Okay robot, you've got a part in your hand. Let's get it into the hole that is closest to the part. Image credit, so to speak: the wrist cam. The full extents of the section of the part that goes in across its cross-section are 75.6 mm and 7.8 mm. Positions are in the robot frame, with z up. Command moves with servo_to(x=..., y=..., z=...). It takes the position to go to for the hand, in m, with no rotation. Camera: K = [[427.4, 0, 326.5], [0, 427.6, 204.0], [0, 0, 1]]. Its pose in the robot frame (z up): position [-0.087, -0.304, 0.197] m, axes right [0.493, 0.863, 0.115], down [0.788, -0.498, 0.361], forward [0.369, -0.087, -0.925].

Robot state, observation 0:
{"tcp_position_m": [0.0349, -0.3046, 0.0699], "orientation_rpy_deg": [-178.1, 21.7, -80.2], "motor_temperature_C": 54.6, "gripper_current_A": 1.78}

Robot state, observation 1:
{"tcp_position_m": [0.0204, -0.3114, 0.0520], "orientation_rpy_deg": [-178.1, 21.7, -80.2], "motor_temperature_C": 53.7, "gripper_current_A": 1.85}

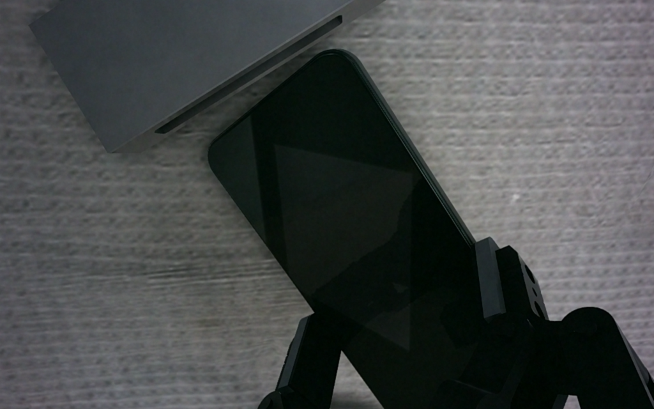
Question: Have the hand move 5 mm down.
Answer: servo_to(x=0.0204, y=-0.3114, z=0.0470)
